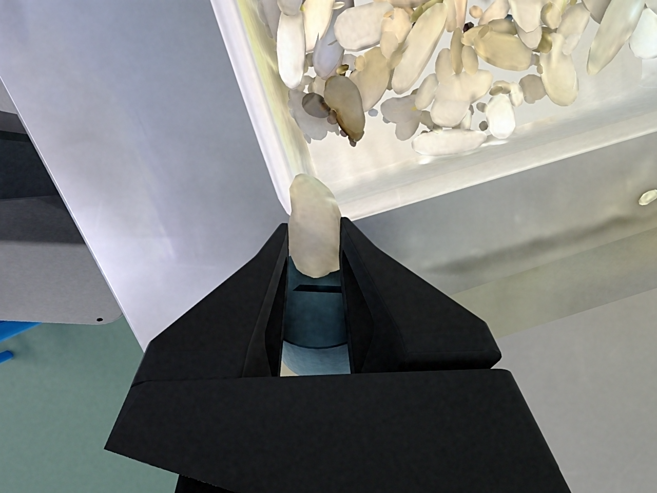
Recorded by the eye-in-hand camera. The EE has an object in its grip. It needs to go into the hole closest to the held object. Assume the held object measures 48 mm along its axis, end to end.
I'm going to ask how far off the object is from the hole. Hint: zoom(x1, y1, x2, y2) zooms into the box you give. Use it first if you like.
zoom(240, 120, 450, 330)
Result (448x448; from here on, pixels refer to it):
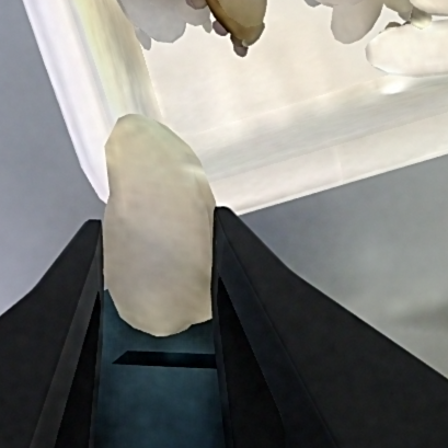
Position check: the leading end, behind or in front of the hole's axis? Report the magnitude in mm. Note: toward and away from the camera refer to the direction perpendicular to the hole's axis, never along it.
5 mm behind
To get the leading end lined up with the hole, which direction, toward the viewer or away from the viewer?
Toward
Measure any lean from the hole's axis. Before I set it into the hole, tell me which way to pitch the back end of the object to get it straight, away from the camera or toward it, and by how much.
Toward the camera by 22°
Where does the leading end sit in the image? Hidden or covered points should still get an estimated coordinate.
[169, 335]
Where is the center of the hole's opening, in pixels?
[174, 359]
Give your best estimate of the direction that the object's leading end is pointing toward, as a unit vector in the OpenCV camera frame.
[0.09, 0.93, 0.36]
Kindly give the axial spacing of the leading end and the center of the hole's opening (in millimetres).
2
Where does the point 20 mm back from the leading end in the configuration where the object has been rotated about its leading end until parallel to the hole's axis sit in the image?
[159, 270]
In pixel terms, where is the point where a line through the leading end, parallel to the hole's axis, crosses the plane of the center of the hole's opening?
[170, 342]
